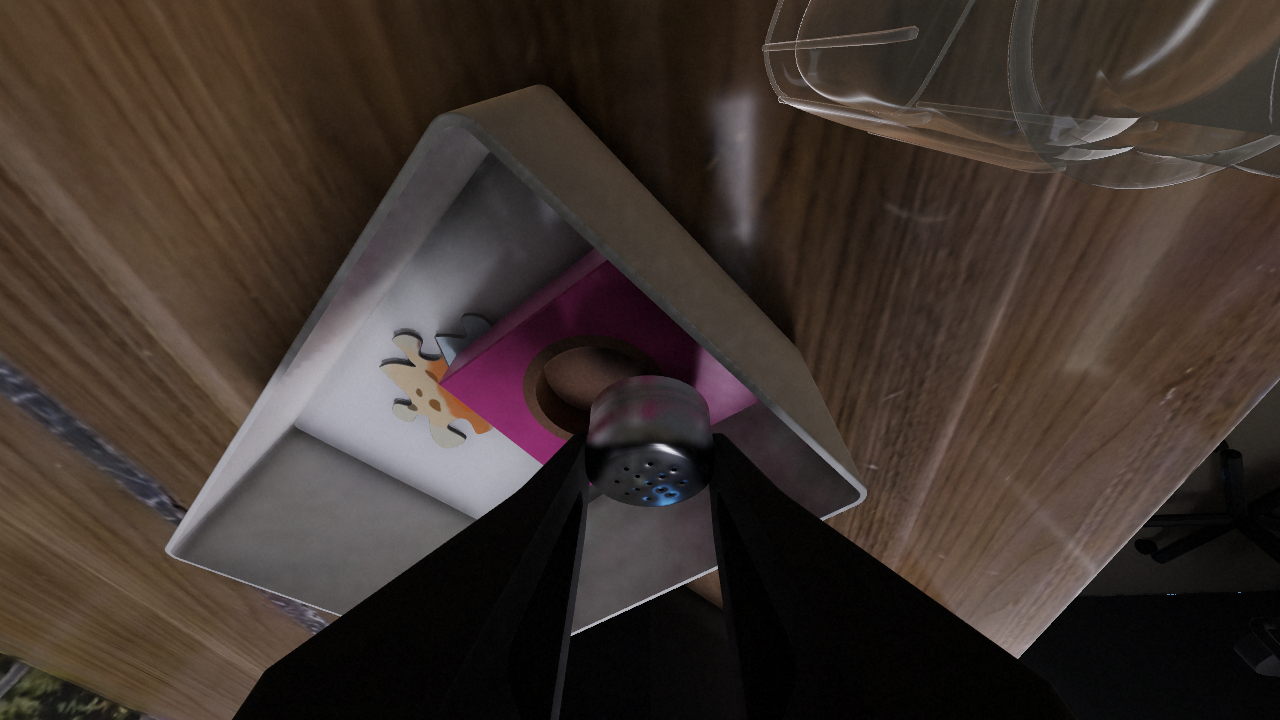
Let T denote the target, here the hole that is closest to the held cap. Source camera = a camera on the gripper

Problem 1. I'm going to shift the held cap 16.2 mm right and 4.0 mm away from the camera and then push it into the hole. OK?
No. That move goes the wrong way. Tilt the held cap's back end 8° toward the camera, pivoting on its leading end. Move the held cap 16.2 mm left and 4.0 mm away from the camera. Then push it straight in.
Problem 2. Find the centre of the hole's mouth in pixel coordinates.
[596, 396]
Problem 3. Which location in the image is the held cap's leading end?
[649, 416]
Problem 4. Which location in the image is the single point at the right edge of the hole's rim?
[655, 401]
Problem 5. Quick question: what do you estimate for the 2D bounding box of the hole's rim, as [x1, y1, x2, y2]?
[535, 346, 655, 438]
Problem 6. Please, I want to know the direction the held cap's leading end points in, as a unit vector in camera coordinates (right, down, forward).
[0.02, -0.68, 0.73]
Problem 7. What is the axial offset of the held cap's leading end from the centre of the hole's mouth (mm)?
11.5 mm
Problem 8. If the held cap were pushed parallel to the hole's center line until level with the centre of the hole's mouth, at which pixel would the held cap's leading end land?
[649, 390]
